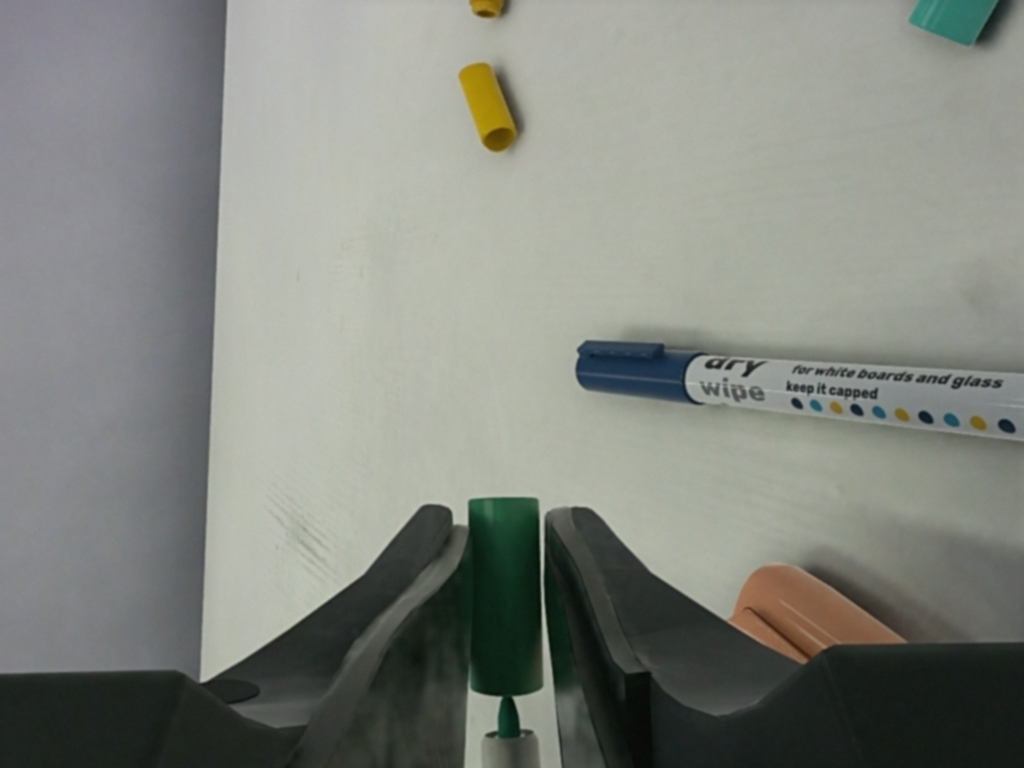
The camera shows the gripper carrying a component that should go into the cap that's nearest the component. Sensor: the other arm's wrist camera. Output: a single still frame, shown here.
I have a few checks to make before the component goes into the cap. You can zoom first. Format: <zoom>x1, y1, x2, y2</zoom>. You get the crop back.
<zoom>420, 648, 540, 768</zoom>
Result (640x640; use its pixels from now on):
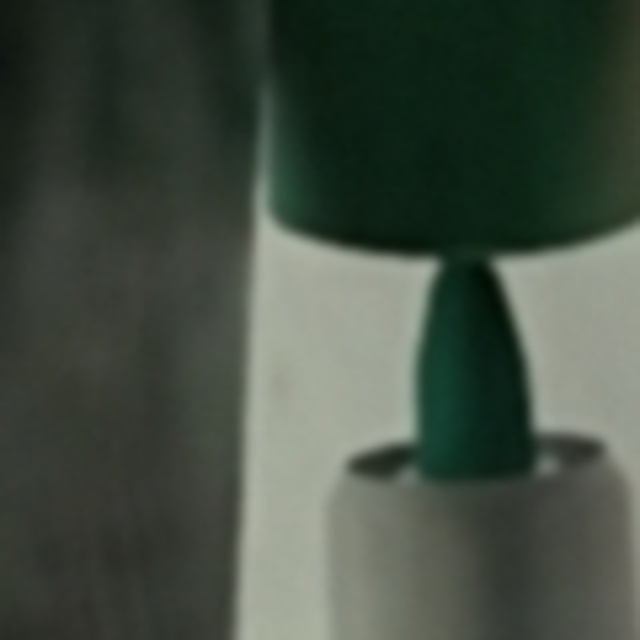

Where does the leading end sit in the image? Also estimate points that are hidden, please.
(464, 245)

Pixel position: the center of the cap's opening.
(463, 223)

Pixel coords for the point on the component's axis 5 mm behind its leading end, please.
(474, 419)

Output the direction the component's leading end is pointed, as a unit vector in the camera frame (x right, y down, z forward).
[-0.06, -0.98, 0.20]

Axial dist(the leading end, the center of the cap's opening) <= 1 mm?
yes

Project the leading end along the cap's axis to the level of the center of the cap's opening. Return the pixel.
(463, 222)

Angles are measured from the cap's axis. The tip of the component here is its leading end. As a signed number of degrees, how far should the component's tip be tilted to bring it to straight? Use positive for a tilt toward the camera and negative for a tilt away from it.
+2°

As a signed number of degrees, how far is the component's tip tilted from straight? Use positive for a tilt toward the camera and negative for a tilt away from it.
-2°

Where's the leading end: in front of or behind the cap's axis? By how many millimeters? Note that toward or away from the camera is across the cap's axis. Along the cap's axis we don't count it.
0.2 mm behind

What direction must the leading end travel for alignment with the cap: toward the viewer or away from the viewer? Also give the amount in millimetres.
0.2 mm toward

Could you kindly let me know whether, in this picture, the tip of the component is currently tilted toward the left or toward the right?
The tip is tilted toward the left.

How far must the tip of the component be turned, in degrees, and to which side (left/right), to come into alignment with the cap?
3 degrees, right

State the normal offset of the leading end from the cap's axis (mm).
0.2

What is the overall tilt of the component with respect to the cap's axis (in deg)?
3
